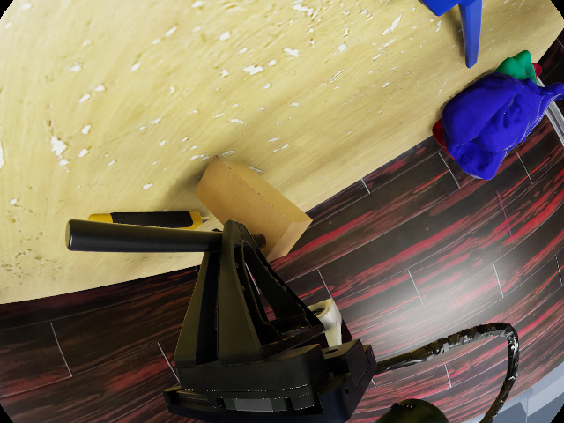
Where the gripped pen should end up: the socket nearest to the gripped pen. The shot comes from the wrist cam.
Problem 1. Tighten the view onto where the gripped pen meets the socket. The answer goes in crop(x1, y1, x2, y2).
crop(220, 190, 320, 290)
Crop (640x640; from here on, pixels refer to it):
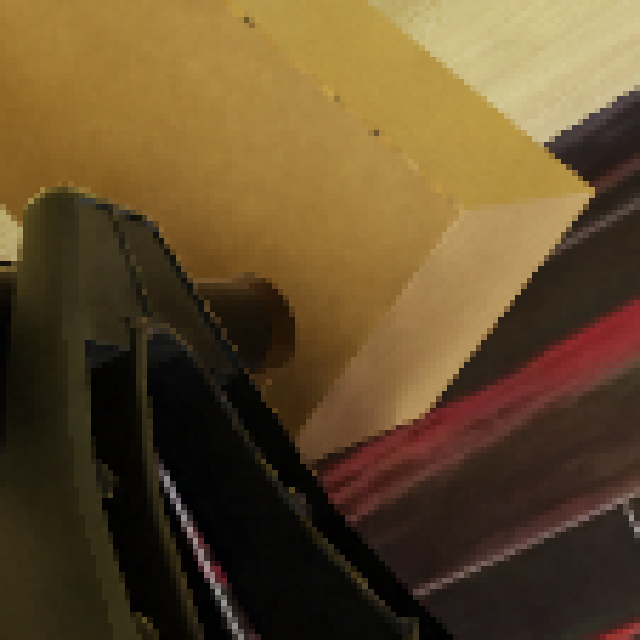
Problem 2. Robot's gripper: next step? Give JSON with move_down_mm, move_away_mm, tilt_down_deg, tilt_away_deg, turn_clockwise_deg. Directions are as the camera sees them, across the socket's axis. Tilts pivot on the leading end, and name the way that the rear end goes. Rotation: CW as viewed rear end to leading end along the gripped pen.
{"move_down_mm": 0.1, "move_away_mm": 0.9, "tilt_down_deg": 7, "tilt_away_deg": 0, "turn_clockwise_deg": 0}
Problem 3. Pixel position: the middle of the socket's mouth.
[245, 331]
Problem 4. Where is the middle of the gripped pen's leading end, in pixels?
[234, 332]
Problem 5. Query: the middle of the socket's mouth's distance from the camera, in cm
16.6 cm
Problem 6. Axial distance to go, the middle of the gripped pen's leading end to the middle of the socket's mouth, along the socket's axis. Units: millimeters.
3.6 mm
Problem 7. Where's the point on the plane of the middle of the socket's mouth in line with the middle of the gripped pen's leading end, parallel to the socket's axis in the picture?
[251, 328]
